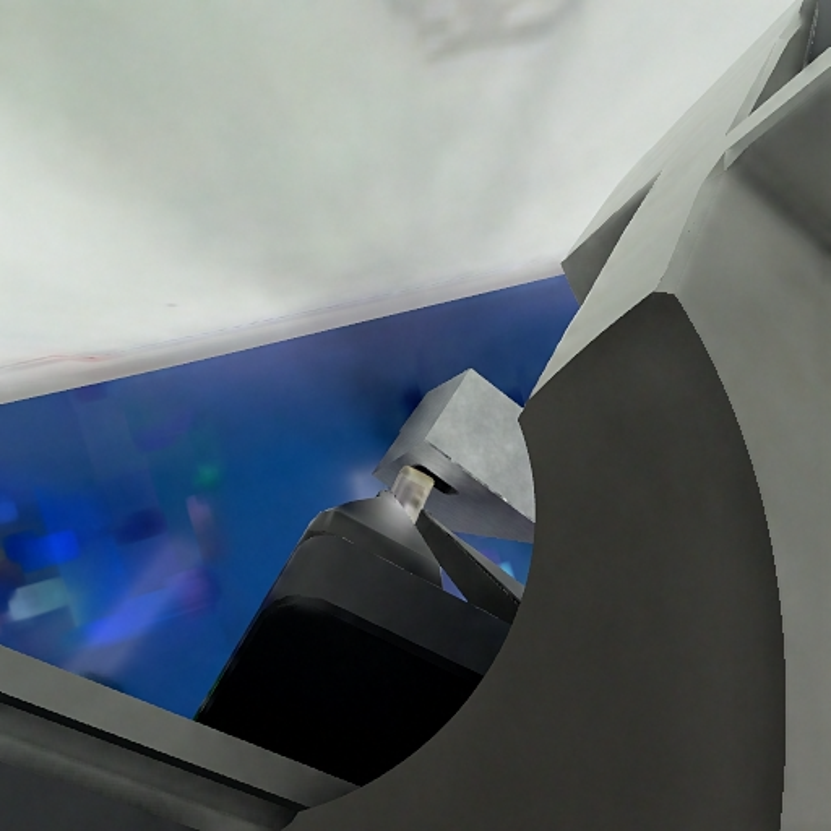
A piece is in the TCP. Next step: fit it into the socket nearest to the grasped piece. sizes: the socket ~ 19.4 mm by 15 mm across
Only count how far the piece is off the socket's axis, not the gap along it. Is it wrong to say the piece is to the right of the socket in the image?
Yes
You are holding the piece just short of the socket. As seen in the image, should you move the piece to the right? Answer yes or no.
Yes
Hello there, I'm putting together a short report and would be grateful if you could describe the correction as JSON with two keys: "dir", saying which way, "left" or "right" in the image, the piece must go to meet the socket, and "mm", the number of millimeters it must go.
{"dir": "right", "mm": 6.7}
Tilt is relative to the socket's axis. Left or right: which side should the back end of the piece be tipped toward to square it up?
Left
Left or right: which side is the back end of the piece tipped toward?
Right
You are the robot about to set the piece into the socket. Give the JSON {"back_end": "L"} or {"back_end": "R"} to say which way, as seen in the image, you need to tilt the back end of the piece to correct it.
{"back_end": "L"}
